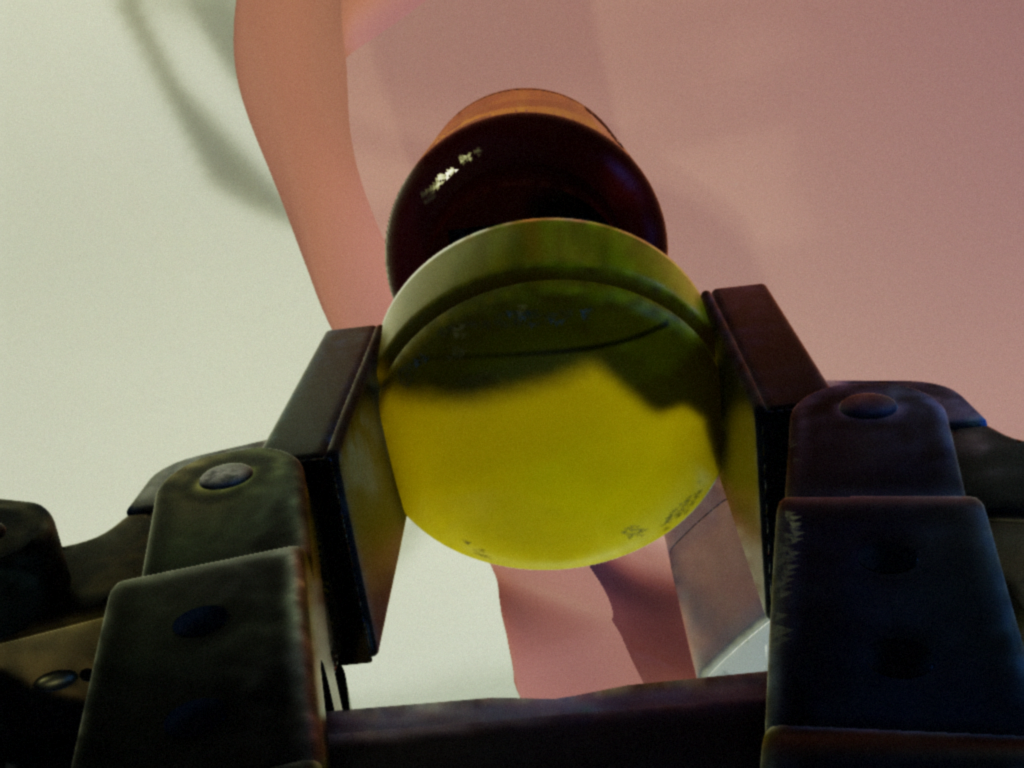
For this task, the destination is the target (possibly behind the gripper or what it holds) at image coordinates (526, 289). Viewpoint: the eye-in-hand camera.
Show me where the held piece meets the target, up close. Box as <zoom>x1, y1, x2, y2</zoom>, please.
<zoom>270, 110, 770, 610</zoom>
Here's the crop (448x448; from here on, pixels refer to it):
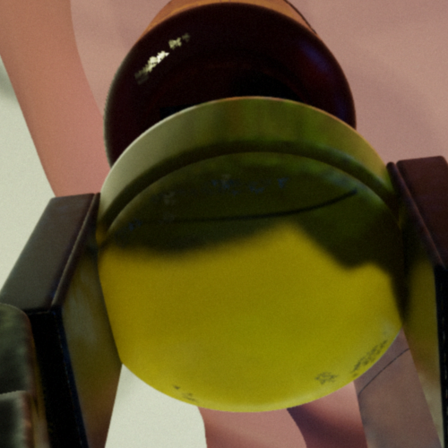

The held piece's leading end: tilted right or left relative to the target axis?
left

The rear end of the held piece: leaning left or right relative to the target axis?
right

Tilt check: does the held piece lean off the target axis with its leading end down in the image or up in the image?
up

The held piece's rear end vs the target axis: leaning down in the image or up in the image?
down

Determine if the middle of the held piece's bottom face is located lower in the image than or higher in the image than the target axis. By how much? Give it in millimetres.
0.3 mm lower
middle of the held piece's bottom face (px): (247, 231)
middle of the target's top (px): (229, 161)
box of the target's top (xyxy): [136, 67, 322, 249]
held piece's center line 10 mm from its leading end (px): (251, 277)
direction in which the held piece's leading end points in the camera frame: [-0.04, -0.59, 0.80]
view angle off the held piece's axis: 35.8°

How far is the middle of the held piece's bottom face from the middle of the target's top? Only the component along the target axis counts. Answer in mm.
Can't tell exactly when looking along the axis: about 36 to 55 mm. A look from the side would help.
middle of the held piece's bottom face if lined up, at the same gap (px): (230, 229)
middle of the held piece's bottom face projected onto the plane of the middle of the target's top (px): (242, 162)
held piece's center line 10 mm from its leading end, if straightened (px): (248, 254)
